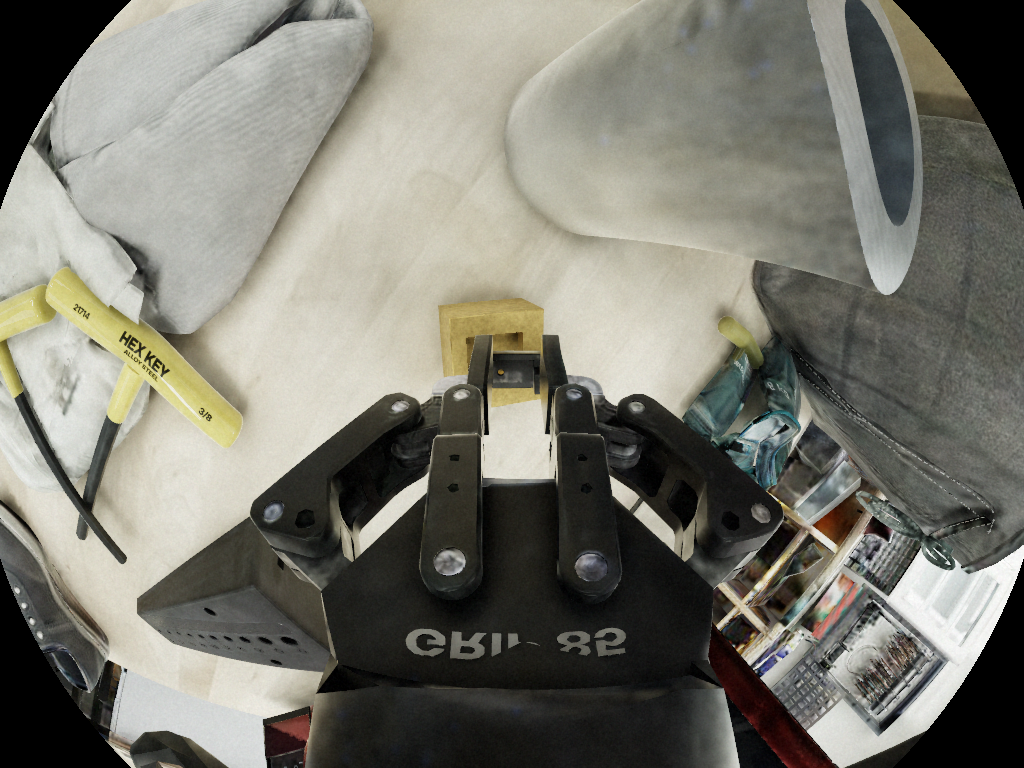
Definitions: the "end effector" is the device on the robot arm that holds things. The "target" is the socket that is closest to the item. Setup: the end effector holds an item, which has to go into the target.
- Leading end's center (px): (515, 369)
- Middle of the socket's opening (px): (495, 356)
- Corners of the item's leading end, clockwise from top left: (488, 350), (542, 349), (542, 386), (489, 387)
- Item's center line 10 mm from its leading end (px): (516, 378)
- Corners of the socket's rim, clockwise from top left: (466, 337), (523, 331), (523, 373), (468, 381)
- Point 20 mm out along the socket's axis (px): (511, 371)
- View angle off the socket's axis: 26°
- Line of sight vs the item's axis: 21°
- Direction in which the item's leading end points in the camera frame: [-0.01, -0.40, 0.92]
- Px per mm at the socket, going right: 2.1
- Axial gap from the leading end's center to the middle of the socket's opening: 12.3 mm
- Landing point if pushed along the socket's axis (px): (506, 359)
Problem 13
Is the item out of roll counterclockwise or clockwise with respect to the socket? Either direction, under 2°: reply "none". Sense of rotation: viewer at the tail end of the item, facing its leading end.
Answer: none
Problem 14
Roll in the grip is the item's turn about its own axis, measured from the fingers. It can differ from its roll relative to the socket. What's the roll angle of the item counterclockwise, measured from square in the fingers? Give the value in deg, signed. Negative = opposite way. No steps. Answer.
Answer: +2
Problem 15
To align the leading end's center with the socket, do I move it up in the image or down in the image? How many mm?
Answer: 2.3 mm up
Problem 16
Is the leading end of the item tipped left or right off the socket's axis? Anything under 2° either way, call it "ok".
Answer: Right
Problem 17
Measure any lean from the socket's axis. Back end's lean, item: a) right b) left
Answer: b
